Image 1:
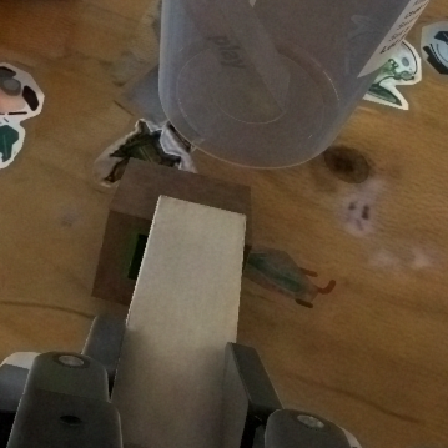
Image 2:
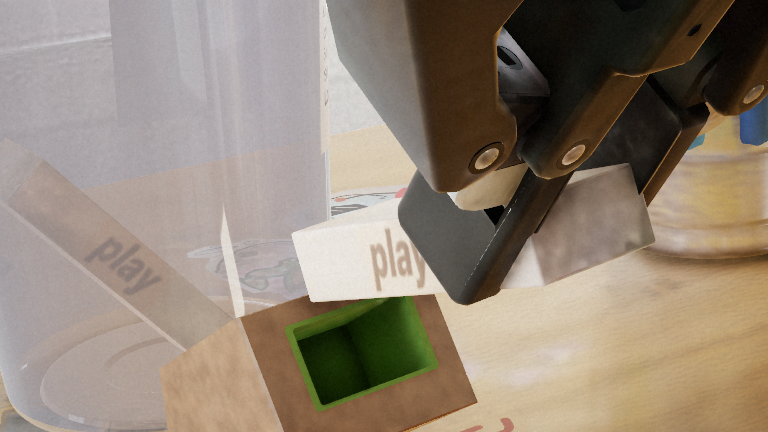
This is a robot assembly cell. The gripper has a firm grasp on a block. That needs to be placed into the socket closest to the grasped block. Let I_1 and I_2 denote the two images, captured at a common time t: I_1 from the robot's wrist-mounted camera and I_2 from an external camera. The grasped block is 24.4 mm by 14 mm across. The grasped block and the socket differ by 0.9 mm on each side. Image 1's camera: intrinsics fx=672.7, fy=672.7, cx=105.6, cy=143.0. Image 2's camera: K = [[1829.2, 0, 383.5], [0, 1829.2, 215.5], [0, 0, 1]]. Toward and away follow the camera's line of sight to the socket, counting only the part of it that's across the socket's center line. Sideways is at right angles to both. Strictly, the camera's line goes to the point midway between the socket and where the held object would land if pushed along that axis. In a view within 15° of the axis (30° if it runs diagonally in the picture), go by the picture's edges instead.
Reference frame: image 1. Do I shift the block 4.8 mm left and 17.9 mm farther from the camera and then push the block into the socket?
Not yet. Tilt the block's tail end 13° closer to the camera, pivoting on its leading end. Then make that move, and slide it straight in.
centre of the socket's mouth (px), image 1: (174, 266)
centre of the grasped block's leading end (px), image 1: (198, 222)
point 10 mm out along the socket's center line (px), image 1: (171, 284)
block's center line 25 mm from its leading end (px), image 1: (187, 285)
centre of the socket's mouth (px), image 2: (363, 347)
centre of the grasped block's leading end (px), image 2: (352, 249)
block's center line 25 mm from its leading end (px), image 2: (420, 242)
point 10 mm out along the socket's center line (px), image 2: (386, 335)
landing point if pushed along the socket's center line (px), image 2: (342, 256)
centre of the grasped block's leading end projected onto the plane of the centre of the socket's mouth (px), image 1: (198, 215)
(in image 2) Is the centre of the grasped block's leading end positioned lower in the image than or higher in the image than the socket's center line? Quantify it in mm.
17.4 mm higher
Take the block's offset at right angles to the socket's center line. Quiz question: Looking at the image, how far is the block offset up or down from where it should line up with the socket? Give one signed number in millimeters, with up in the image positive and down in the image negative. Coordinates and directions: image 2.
+17.4 mm
